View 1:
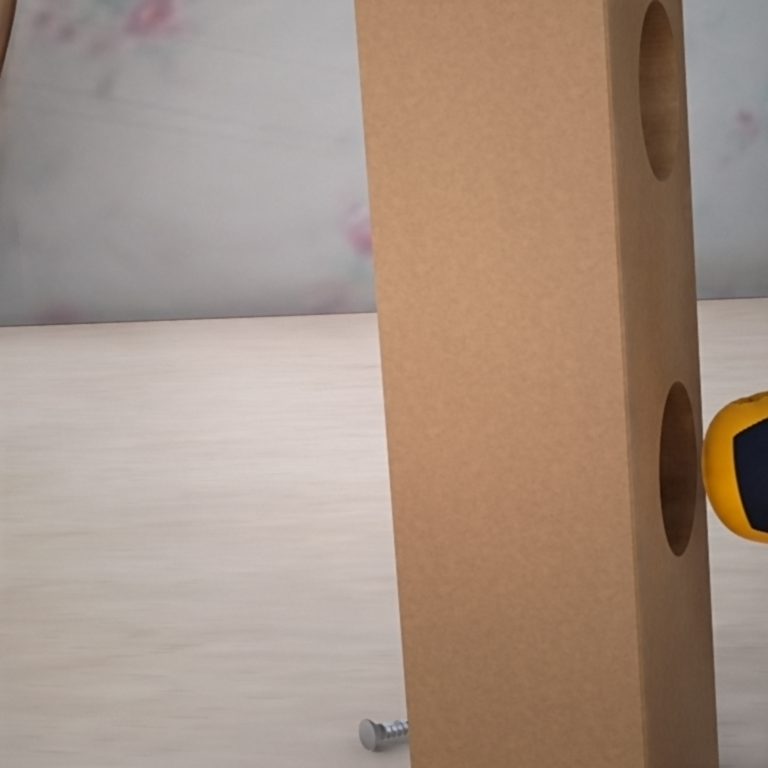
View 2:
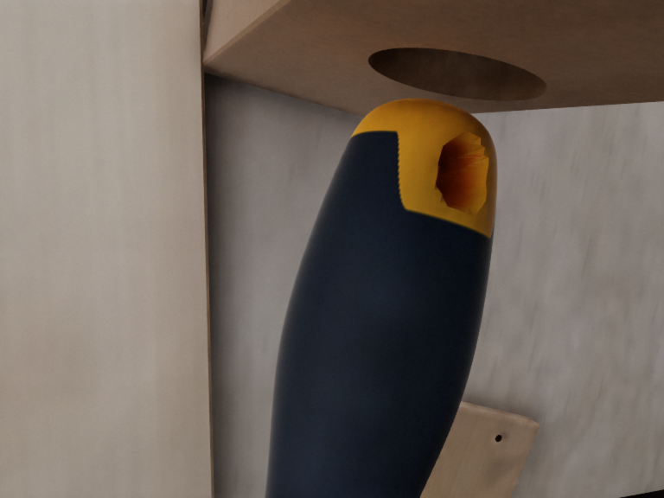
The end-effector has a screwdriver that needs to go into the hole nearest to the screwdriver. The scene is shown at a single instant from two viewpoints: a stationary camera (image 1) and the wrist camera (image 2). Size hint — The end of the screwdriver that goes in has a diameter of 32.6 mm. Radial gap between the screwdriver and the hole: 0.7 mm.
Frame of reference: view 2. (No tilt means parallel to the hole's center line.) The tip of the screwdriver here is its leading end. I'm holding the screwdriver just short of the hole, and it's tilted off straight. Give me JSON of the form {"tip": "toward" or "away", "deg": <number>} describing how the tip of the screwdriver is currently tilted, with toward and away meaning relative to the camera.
{"tip": "away", "deg": 11}
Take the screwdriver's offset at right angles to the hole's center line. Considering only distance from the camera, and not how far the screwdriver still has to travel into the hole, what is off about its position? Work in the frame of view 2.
It is too close to the camera
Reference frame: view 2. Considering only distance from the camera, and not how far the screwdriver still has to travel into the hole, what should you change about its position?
Move it farther from the camera
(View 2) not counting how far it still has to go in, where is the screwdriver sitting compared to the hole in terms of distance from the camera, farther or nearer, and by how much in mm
nearer, 0.8 mm
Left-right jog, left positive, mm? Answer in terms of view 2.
-2.5 mm
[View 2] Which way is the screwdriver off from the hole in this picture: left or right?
left
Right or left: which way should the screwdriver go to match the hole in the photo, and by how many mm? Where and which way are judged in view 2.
Right, 2.5 mm
